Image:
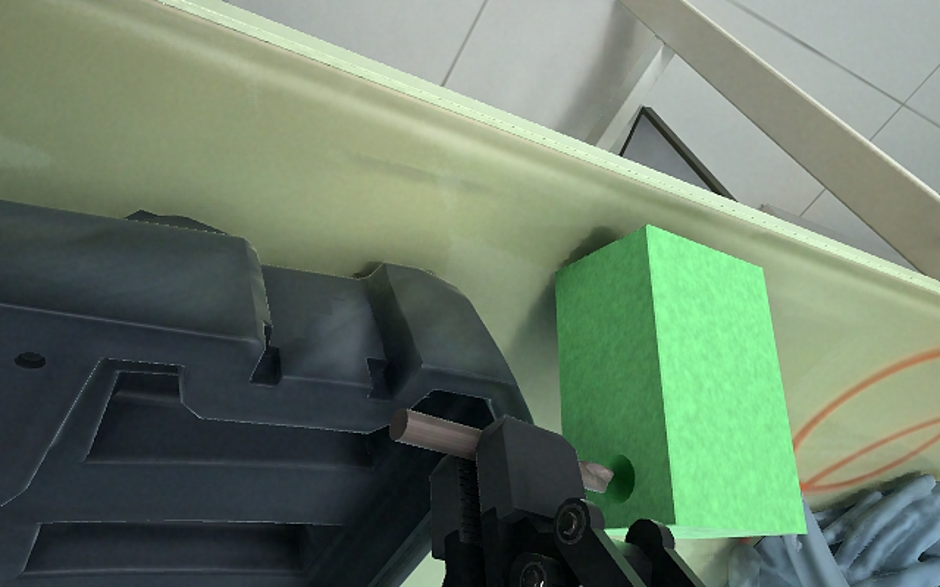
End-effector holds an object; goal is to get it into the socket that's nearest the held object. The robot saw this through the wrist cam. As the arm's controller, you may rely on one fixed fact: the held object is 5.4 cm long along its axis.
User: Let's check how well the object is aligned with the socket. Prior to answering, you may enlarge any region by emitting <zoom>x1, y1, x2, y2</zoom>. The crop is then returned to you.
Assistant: <zoom>550, 400, 700, 550</zoom>
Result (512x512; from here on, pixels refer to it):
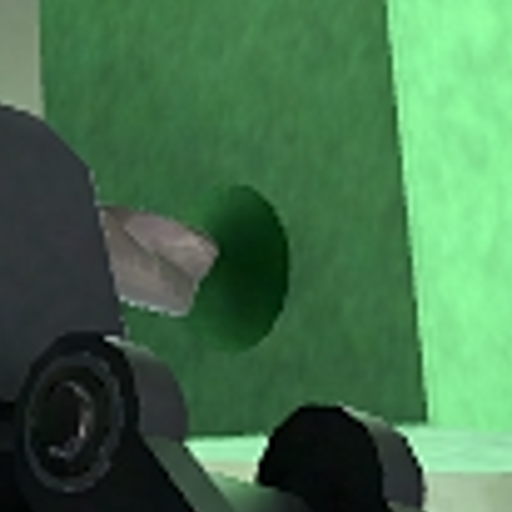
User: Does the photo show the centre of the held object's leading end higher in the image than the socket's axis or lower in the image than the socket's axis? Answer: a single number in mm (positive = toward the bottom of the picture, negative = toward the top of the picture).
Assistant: 0.5
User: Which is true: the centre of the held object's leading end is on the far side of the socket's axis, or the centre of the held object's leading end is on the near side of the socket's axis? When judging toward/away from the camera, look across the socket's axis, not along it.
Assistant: Near side
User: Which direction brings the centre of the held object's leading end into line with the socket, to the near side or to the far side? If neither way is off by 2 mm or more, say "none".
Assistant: Far side
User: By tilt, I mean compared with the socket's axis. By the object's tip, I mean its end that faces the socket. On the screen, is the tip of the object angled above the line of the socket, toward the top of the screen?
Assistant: No
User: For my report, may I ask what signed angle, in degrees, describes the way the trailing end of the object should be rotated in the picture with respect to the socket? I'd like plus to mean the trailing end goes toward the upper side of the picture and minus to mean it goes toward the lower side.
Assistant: -6°
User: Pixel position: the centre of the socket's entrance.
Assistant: (229,267)
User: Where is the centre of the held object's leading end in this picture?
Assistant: (202,273)
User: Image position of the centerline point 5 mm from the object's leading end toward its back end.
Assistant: (148,258)
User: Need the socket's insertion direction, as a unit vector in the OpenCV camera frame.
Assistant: [0.83, 0.22, 0.51]
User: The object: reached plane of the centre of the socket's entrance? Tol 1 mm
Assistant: No
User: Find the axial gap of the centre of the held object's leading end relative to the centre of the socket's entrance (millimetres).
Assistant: 5.1 mm
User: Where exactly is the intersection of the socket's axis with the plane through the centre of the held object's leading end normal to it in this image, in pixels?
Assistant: (171,261)
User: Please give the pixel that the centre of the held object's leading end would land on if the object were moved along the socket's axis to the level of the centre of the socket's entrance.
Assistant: (260,279)
